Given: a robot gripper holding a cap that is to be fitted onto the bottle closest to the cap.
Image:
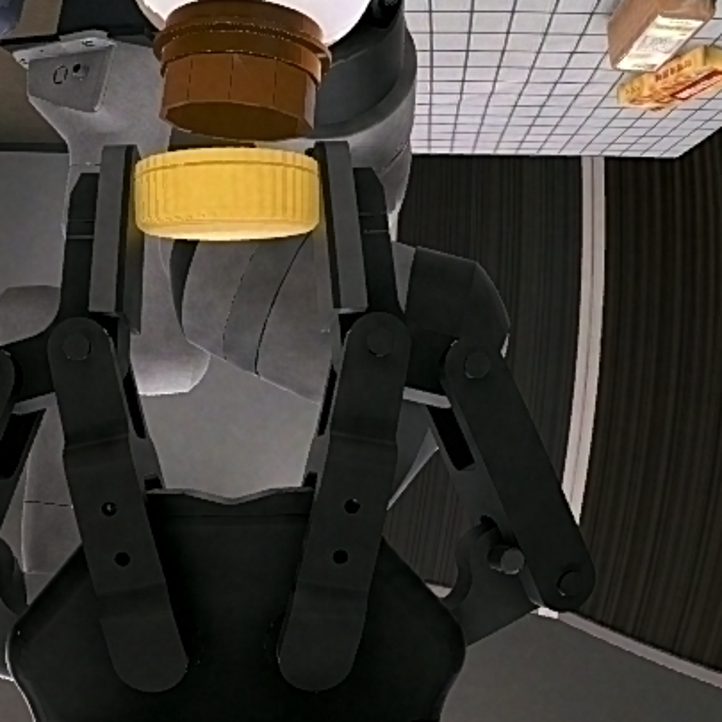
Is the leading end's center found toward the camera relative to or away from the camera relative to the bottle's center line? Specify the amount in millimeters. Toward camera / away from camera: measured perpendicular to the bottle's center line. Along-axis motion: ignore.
0 mm
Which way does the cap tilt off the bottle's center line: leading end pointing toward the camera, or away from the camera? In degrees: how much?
Away, 1°
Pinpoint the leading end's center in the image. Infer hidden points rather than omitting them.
(226, 168)
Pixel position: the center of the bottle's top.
(235, 123)
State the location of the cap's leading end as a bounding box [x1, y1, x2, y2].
[134, 146, 318, 184]
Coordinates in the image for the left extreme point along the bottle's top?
(158, 115)
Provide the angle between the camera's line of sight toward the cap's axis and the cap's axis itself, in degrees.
78°
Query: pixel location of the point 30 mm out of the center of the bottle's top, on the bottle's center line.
(221, 260)
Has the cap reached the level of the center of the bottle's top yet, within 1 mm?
No
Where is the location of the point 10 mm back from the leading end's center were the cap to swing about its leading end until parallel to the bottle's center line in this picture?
(222, 213)
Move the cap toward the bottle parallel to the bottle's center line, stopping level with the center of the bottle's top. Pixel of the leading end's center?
(231, 123)
